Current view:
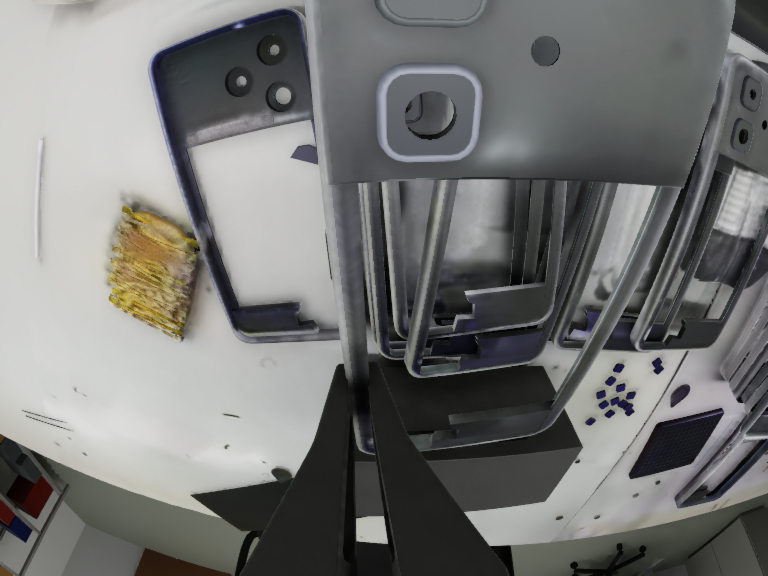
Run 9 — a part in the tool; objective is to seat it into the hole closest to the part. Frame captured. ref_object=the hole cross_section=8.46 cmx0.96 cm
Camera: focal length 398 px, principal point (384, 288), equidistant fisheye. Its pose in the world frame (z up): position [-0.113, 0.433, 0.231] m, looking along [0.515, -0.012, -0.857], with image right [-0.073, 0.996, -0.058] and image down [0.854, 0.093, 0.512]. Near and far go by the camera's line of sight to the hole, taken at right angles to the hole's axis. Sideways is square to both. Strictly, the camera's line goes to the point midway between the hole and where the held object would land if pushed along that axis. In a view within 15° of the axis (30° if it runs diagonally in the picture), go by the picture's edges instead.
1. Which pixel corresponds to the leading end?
(456, 439)

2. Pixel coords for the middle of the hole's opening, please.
(450, 437)

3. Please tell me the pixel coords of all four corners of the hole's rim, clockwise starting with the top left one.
(367, 431), (523, 425), (529, 439), (367, 446)

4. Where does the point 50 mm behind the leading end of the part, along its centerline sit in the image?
(477, 374)

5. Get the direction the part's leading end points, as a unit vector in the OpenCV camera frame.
[0.01, 0.72, 0.69]

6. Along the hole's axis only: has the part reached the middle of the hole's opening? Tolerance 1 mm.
no

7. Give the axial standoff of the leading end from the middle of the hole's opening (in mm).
26 mm

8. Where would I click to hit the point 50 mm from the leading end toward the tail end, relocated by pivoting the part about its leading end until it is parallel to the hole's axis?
(483, 350)

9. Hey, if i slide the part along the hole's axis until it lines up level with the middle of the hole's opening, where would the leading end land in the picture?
(445, 471)

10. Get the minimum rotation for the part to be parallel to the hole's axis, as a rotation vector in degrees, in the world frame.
[0, -13, -4]

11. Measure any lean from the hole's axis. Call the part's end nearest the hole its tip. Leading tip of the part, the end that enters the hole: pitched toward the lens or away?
Away

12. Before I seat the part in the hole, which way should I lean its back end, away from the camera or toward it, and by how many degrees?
Away from the camera, by 13.3 degrees.

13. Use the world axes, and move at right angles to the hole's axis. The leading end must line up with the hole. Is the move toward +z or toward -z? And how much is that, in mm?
-z, 22 mm

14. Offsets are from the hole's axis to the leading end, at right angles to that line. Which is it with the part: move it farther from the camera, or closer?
Move it farther from the camera, 22 mm.

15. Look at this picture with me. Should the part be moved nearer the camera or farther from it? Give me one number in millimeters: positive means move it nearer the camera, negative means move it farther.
-22 mm

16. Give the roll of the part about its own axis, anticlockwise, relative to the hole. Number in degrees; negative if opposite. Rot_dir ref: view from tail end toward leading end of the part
2.1

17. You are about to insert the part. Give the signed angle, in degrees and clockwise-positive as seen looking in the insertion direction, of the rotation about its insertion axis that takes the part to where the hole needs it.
+2.1°
